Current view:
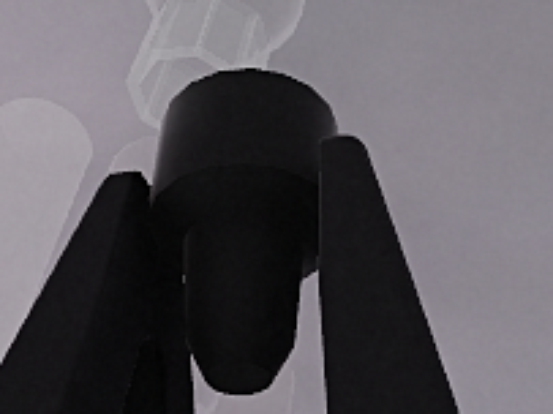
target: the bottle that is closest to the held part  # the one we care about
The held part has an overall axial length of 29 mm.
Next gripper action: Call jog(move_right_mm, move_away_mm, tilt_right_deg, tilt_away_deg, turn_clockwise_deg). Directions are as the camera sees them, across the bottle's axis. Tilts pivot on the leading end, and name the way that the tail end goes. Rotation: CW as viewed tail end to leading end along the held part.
jog(-7.1, -0.6, -6, 1, 0)
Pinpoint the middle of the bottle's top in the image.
(189, 97)
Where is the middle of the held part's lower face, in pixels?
(249, 135)
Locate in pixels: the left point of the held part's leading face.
(162, 118)
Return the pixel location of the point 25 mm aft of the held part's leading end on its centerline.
(236, 338)
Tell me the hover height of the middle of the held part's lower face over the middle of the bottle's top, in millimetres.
3 mm
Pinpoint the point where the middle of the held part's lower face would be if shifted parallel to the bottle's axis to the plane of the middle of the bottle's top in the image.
(253, 119)
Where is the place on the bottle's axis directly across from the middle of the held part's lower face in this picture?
(184, 113)
